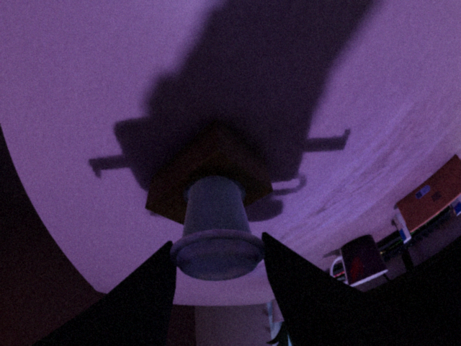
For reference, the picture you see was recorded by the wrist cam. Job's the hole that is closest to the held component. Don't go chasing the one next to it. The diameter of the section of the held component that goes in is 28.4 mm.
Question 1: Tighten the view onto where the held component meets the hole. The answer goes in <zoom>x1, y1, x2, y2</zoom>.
<zoom>140, 80, 350, 290</zoom>
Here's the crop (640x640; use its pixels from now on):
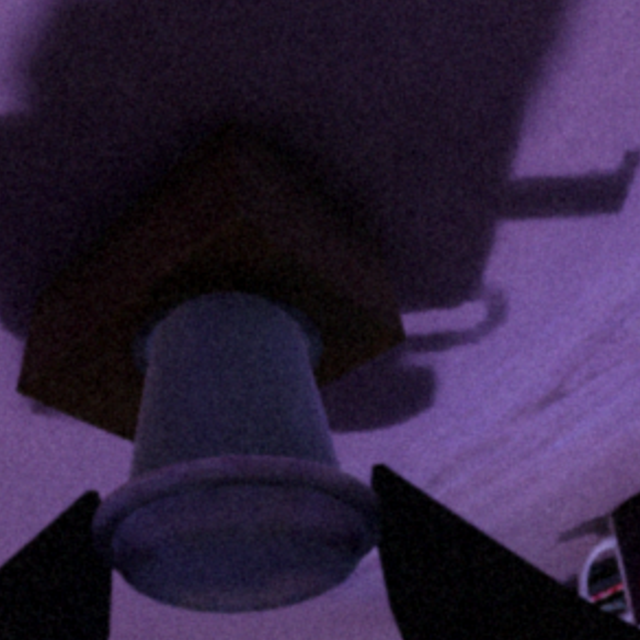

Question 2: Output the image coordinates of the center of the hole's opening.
(227, 355)

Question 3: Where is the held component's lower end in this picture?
(227, 342)

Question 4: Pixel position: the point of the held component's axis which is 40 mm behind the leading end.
(240, 567)

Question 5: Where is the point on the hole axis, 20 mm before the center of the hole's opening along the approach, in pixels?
(231, 450)

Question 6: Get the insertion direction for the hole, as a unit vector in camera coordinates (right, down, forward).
[-0.08, -0.73, 0.67]

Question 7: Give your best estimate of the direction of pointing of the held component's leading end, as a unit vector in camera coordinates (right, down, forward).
[-0.09, -0.65, 0.76]

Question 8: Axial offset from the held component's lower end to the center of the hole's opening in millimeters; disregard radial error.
5.7 mm

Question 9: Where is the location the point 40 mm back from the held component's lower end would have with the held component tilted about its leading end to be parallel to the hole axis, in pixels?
(237, 578)

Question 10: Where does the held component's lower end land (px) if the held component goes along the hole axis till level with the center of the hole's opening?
(226, 316)

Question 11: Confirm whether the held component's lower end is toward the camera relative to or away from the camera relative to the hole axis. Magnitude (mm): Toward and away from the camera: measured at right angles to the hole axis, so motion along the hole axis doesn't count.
Toward, 11.6 mm

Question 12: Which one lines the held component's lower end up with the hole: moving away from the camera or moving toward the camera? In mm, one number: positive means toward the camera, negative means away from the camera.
-11.6

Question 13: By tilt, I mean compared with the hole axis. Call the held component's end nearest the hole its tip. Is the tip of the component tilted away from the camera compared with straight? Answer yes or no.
yes

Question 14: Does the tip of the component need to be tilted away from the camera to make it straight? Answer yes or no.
no

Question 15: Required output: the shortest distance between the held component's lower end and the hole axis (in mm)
11.6 mm
